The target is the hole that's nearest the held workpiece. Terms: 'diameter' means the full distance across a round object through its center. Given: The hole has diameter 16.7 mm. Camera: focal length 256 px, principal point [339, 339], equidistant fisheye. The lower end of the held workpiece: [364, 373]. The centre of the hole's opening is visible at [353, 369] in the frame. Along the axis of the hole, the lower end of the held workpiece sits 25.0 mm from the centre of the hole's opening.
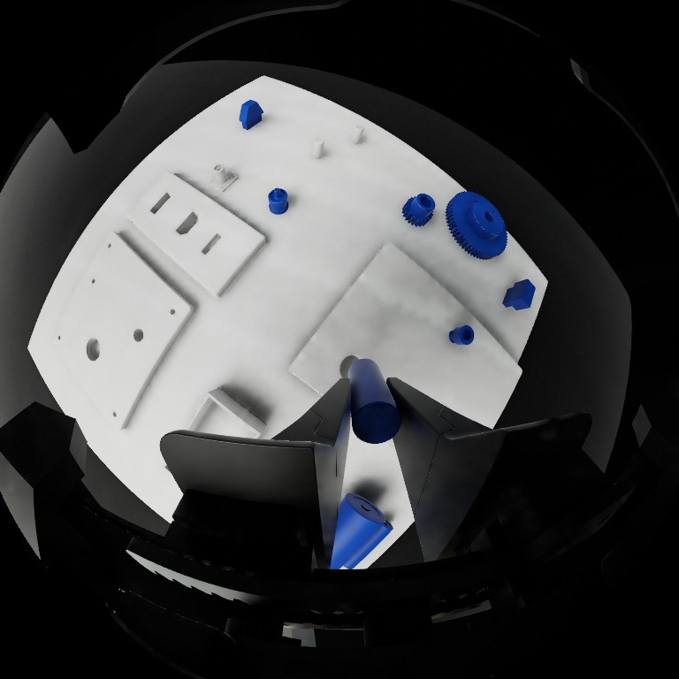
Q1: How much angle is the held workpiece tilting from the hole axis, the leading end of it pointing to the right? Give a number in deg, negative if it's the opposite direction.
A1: 8.7
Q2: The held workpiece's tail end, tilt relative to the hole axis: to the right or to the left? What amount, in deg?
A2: Left, 8.7°
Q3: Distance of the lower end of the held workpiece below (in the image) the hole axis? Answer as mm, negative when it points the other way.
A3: 0.8
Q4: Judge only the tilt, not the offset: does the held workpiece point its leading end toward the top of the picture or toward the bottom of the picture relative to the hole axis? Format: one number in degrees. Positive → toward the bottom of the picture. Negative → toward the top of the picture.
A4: -14.9
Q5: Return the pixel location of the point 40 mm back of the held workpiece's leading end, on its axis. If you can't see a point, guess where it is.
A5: [373, 411]
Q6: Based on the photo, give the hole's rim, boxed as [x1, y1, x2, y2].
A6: [339, 354, 367, 383]
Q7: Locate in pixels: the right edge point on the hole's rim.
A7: [367, 368]
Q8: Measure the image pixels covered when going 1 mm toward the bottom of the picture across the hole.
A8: 1.7
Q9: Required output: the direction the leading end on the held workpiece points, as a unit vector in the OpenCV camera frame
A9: [0.01, -0.20, 0.98]
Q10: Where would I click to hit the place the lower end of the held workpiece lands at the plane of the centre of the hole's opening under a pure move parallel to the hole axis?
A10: [353, 370]
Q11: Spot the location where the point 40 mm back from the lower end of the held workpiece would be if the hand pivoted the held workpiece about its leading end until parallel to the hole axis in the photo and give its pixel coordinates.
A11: [392, 382]
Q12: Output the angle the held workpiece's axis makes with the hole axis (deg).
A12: 17.4°
